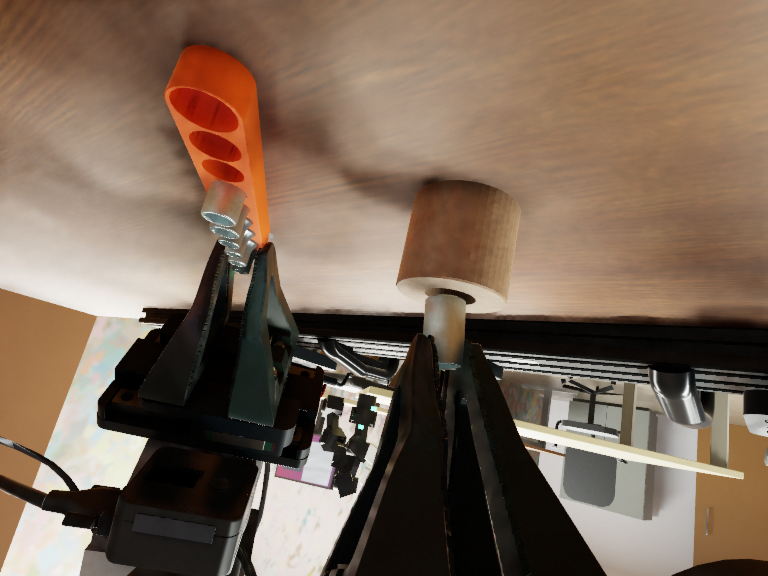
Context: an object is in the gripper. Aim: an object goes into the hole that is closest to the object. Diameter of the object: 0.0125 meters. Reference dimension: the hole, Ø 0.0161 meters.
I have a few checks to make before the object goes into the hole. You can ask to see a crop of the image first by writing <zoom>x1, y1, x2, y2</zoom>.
<zoom>390, 240, 540, 390</zoom>
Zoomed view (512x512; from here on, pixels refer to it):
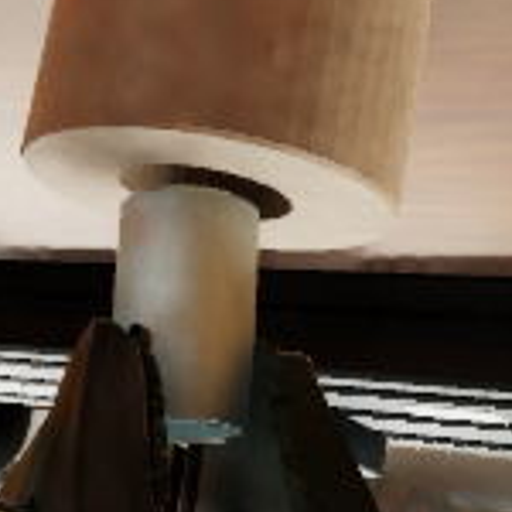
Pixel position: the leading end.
(190, 205)
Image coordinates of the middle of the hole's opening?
(204, 193)
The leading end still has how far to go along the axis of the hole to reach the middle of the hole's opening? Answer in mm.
2.0 mm
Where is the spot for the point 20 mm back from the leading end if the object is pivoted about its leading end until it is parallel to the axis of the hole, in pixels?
(149, 423)
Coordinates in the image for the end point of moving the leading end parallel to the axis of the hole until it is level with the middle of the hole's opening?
(193, 185)
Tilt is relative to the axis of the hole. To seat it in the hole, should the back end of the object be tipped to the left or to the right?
left
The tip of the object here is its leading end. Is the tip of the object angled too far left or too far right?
Too far left
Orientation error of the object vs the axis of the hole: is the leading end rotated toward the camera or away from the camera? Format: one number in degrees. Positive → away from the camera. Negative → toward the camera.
2.2
